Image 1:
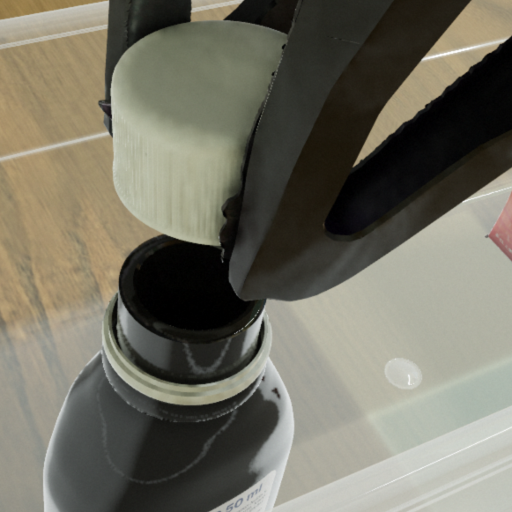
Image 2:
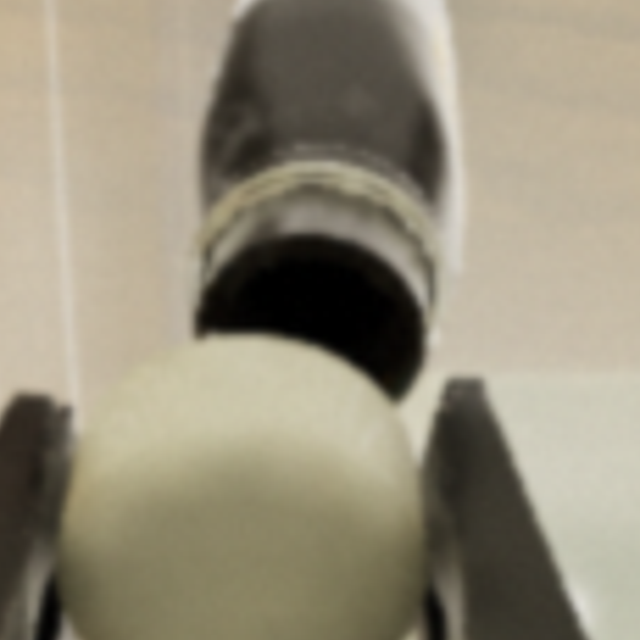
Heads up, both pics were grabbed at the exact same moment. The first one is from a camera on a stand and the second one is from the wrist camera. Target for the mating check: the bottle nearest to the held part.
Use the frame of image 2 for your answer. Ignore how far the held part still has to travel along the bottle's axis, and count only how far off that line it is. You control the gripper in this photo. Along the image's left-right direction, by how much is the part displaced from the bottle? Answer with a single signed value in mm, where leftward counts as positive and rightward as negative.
+3.3 mm
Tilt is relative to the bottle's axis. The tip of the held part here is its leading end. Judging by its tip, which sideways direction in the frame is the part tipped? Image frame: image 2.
Left
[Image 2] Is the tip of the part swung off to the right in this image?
No.
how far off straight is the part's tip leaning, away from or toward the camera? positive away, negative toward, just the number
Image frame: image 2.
+3°
